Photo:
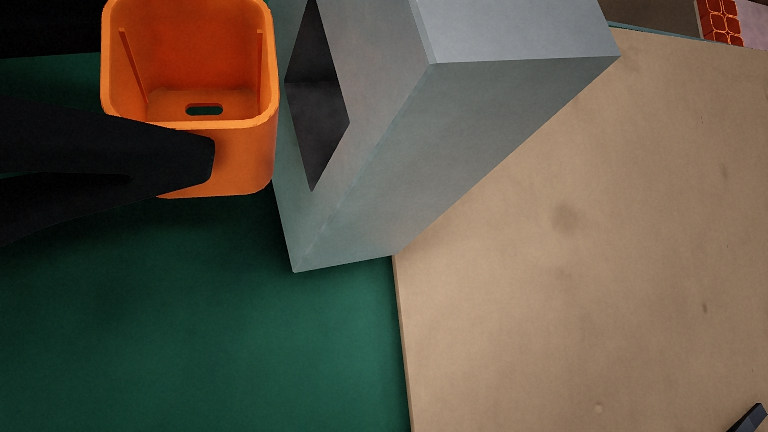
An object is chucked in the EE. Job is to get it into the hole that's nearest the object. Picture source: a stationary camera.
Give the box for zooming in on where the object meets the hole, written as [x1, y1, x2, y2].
[40, 0, 370, 330]
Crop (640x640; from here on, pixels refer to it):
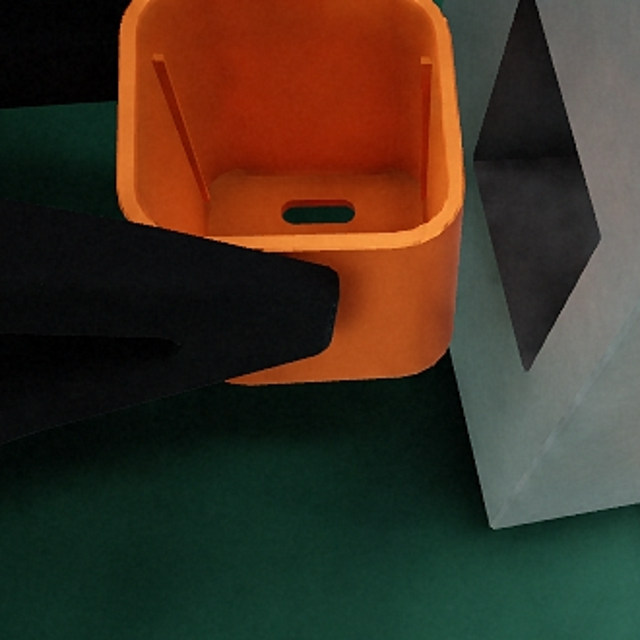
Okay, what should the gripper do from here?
Tilt the object's rear end 3° down in the image and 9° closer to the camera, pivoting on its leading end. Then slide it straight in.
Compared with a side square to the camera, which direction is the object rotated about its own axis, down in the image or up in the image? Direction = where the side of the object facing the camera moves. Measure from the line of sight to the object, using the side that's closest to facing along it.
up
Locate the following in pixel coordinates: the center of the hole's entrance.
[526, 192]
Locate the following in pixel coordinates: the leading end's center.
[453, 196]
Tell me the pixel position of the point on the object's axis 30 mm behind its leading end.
[174, 199]
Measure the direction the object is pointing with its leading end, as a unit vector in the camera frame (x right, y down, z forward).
[0.97, -0.06, 0.25]
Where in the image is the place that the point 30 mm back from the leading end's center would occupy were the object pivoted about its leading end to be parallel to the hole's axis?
[173, 213]
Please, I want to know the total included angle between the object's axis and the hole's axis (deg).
10°
